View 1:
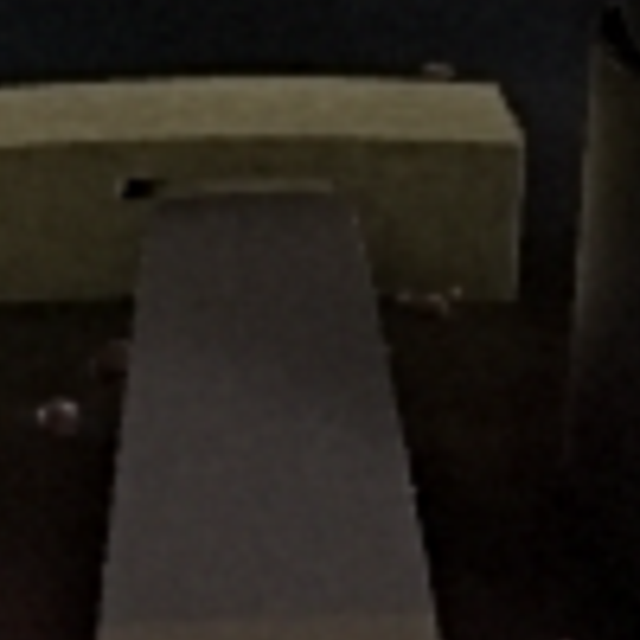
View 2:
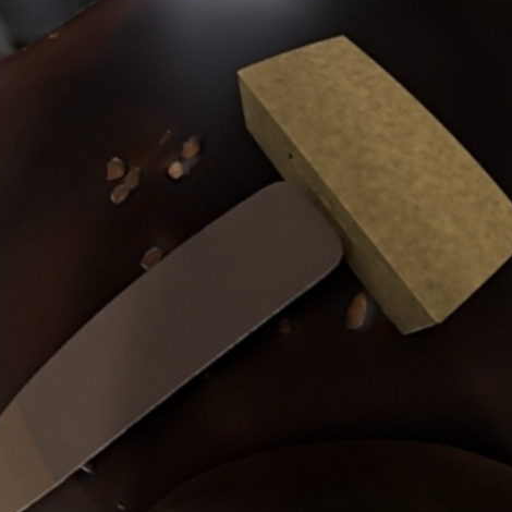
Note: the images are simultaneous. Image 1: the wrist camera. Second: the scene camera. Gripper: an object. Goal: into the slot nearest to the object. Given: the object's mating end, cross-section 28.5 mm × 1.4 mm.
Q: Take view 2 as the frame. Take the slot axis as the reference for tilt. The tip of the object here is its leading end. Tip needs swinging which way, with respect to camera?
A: Away from the camera.

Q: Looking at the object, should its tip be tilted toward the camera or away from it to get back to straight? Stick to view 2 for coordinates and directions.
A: away

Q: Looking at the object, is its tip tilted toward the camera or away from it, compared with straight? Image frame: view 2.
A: toward

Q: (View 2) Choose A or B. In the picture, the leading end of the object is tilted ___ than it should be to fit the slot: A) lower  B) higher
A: B

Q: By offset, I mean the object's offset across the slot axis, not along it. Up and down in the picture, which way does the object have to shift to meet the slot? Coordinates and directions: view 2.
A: Up
